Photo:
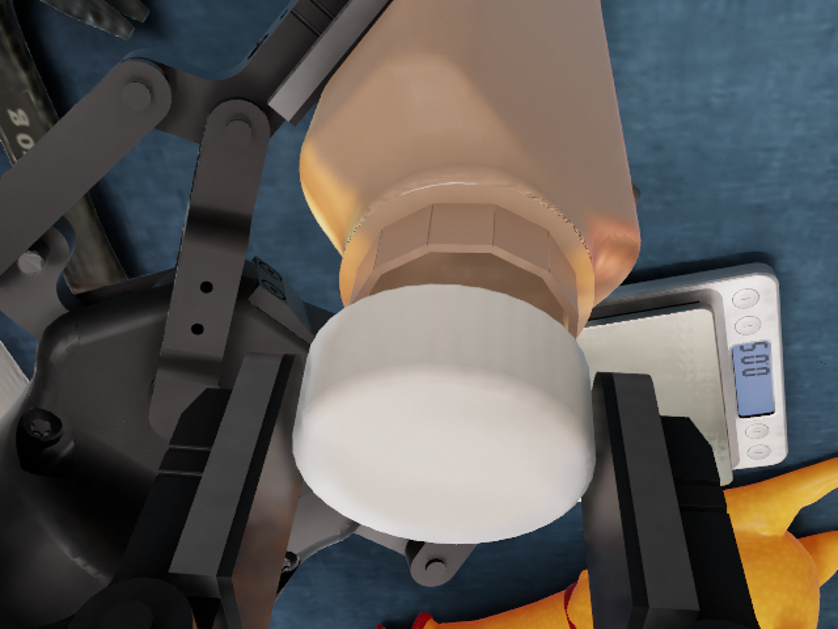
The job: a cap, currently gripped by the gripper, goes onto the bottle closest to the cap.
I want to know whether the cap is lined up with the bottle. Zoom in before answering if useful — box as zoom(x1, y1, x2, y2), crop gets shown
zoom(180, 0, 650, 470)
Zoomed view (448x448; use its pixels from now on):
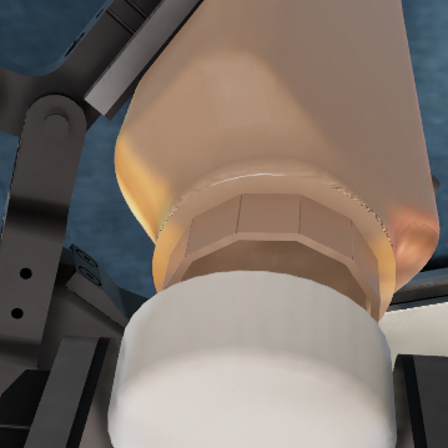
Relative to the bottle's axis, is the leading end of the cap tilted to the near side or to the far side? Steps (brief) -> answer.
Leading end at (256, 363)
10 mm back along its center line: (252, 418)
If it were straight, that would be at (251, 412)
The difference has a component of 5.7 px to the far side
At about 4.69 px/mm, that's 5.7 / 4.69 = 1.2 mm
Its back end leans asin(1.2 / 10) = 7° that way, so its leading end points to the near side
=> Near side
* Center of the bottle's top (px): (269, 320)
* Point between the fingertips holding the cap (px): (251, 414)
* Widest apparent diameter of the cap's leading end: 269 px
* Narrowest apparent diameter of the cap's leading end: 169 px
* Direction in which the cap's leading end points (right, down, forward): [0.08, -0.74, 0.67]
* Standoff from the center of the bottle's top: 9.7 mm
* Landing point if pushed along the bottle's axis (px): (259, 320)
